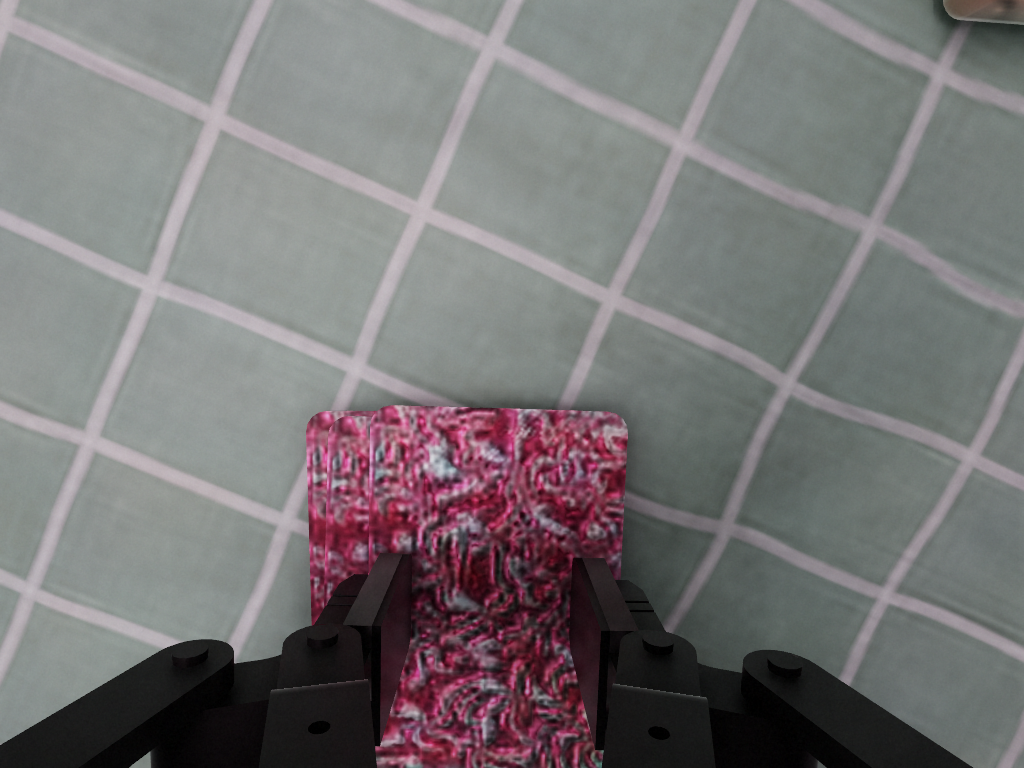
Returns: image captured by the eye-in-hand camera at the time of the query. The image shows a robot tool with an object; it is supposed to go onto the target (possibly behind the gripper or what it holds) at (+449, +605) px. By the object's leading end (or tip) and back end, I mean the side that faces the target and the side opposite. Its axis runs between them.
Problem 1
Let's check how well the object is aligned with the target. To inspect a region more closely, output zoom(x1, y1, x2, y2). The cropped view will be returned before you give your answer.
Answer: zoom(220, 148, 840, 768)
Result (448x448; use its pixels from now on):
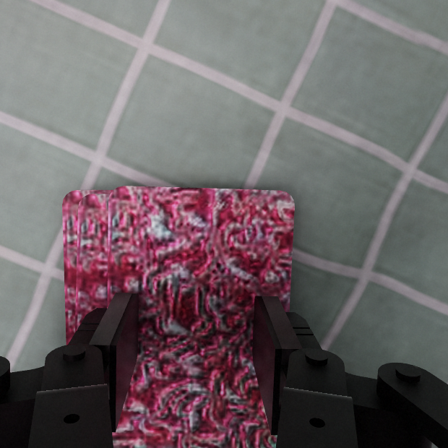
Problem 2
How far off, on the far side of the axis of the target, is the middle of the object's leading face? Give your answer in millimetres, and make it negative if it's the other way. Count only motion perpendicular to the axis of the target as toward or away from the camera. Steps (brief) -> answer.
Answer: Leading end at (164, 323), target at (166, 330)
Gap along the axis ≈ 1.6 mm
Pushed straight on, it lands at (165, 320)
Its miss has a component of 9.9 px nearer to the camera
Scale that way ≈ 3.01 px/mm
Offset = 9.9 / 3.01 = 3.3 mm
Answer: -3.3
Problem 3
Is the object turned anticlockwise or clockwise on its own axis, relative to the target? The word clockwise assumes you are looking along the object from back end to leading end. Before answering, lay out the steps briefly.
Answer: Across its leading end, its midline runs from (107, 322) to (221, 323)
Matched to the target, that would run from (107, 320) to (221, 325)
So it's rolled about 2° anticlockwise
Answer: Anticlockwise
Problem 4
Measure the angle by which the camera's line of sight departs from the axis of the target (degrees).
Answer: 25 degrees
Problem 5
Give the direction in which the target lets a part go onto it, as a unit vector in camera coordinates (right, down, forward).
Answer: [-0.05, -0.12, 0.99]
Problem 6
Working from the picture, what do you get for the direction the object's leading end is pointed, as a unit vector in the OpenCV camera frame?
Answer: [-0.05, -0.11, 0.99]
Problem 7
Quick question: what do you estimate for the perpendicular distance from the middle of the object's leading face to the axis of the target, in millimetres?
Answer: 3.4 mm
